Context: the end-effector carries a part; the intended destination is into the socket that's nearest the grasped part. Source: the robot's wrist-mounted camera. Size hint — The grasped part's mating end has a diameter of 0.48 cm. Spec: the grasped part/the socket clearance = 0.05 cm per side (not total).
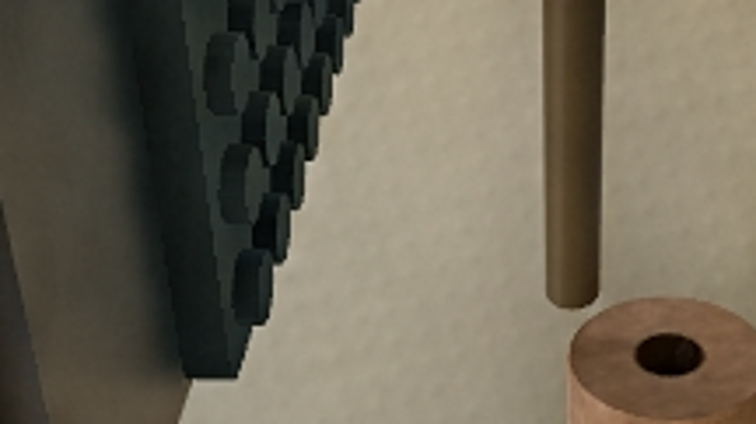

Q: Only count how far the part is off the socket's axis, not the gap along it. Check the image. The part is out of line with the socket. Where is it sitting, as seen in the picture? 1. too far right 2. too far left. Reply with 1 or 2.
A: 2

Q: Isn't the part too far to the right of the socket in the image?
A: No

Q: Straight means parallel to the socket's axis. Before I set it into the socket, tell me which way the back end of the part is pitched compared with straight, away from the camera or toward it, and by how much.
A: Toward the camera by 9°

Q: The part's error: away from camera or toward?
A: Away from the camera.

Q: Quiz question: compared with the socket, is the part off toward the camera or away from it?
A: Away from it

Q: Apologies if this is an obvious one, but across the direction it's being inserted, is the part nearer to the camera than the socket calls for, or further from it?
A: further
